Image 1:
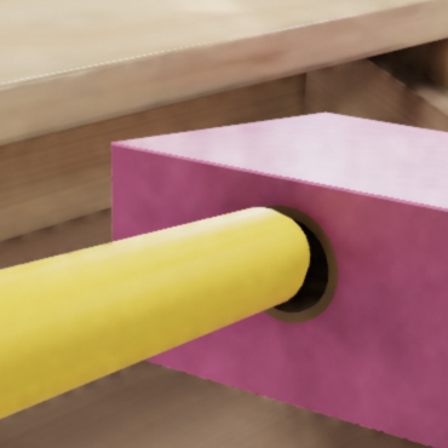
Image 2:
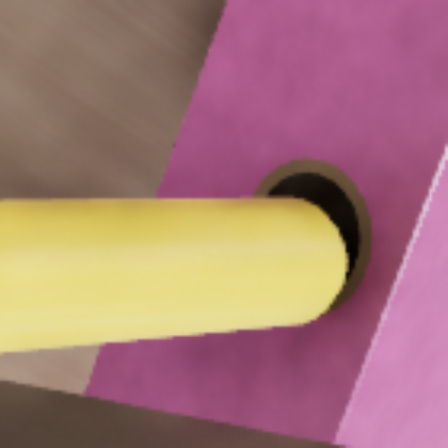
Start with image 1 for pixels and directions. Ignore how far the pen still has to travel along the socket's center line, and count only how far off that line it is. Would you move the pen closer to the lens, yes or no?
No

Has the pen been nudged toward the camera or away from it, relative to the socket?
Toward it

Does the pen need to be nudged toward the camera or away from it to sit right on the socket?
Away from it

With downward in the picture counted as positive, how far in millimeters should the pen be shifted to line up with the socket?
+2.4 mm

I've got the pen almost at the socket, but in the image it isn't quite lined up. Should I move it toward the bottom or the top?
bottom
